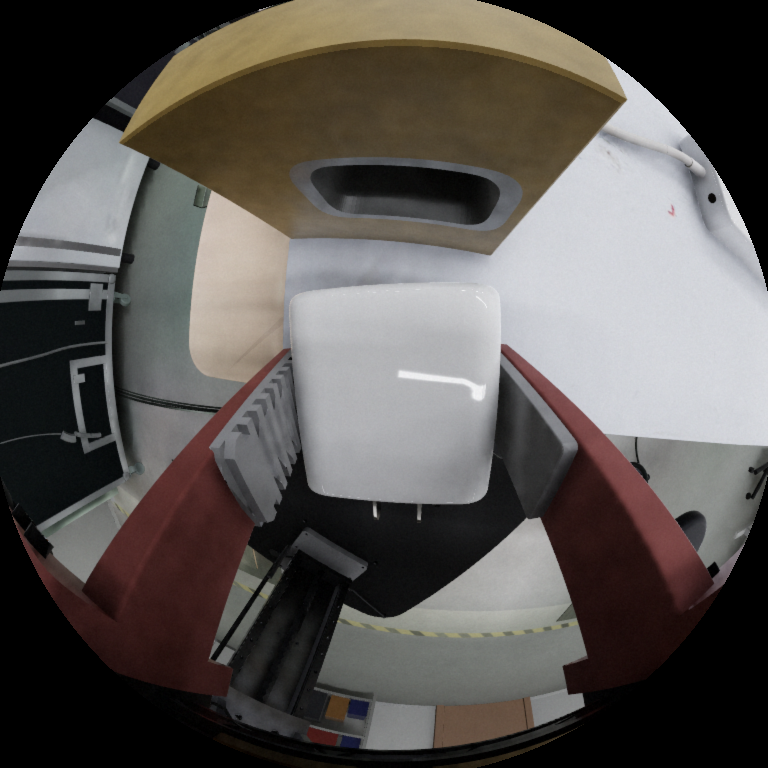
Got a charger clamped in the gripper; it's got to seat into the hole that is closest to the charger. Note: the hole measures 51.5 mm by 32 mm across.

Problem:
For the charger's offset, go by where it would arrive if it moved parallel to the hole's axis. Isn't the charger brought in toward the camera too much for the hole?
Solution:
Yes

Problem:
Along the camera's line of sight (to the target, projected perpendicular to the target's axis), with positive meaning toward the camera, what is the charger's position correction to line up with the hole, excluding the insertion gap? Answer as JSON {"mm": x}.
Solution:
{"mm": -8}
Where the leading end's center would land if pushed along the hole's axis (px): (409, 182)
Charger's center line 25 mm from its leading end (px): (397, 392)

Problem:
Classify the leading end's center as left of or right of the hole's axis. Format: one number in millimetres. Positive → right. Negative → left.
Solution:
1
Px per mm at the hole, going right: 3.5
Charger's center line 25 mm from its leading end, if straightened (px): (380, 391)
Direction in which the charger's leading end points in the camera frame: [-0.03, -0.98, -0.20]
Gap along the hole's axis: 31 mm
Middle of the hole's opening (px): (404, 195)

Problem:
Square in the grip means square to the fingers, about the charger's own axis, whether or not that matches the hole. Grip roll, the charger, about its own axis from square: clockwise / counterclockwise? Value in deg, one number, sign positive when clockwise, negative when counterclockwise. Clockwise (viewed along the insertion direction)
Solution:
-8

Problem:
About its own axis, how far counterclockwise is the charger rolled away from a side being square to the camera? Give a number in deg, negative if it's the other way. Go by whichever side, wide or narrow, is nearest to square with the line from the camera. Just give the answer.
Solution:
7

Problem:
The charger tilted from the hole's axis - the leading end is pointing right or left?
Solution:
Left

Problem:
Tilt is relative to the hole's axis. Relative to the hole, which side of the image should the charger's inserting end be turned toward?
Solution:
Right
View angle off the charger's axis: 82 degrees
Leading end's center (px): (394, 290)
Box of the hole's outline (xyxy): [310, 164, 499, 224]
